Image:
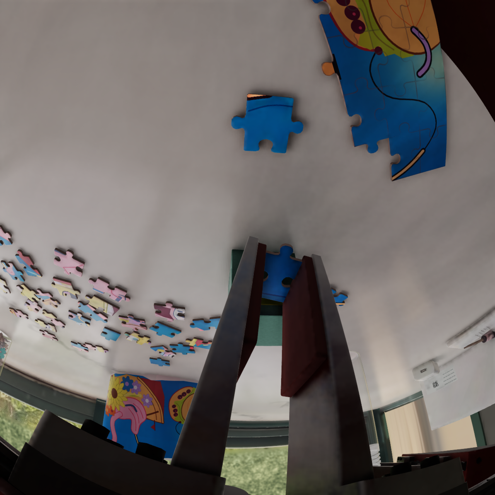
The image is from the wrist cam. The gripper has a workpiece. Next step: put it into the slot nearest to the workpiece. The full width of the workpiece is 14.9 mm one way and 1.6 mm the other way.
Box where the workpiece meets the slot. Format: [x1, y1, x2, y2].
[200, 230, 300, 330]
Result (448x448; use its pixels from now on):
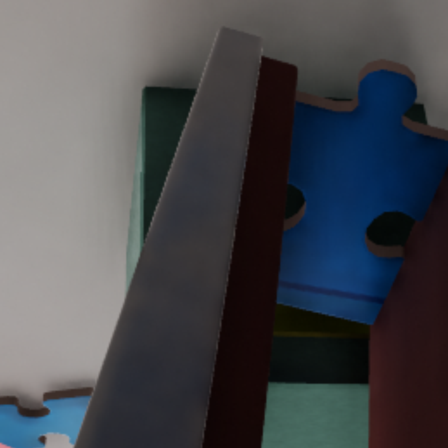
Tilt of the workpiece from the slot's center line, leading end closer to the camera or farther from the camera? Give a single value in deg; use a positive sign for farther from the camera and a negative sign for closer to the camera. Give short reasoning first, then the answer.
Leading end at [299, 302]
20 mm back along its center line: [374, 118]
If it were straight, that would be at [347, 147]
The difference has a component of 40.0 px farther from the camera
At about 9.38 px/mm, that's 40.0 / 9.38 = 4.3 mm
Its tail end leans asin(4.3 / 20) = 12° that way, so its leading end points closer to the camera
=> -12
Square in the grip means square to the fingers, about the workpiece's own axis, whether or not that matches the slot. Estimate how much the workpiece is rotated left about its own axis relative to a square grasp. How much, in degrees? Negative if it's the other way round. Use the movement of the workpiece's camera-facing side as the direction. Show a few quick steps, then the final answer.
Across its leading end, its midline runs from [216, 282] to [381, 321]
Square in the fingers, that would run from [217, 281] to [381, 323]
So it's rolled about 1° right
=> -1
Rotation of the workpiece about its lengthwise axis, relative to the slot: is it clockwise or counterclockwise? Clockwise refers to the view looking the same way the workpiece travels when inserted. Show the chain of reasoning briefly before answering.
Across its leading end, its midline runs from [216, 282] to [381, 321]
Matched to the slot, that would run from [216, 292] to [379, 312]
So it's rolled about 9° clockwise
=> clockwise
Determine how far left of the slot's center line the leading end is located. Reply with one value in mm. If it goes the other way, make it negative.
+0.1
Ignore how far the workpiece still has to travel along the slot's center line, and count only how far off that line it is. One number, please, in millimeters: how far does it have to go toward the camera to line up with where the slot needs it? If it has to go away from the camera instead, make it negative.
-1.9 mm
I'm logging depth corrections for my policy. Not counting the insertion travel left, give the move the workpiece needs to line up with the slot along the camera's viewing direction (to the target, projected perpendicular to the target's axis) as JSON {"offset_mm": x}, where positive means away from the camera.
{"offset_mm": 1.9}
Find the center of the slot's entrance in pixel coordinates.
[298, 310]
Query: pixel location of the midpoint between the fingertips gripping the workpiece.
[337, 202]
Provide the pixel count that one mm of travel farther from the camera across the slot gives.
9.0
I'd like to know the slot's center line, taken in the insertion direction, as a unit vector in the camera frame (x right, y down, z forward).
[-0.12, 0.72, 0.69]
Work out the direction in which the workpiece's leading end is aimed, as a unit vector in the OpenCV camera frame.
[-0.24, 0.81, 0.53]
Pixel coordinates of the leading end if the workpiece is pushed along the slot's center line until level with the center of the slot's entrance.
[292, 326]
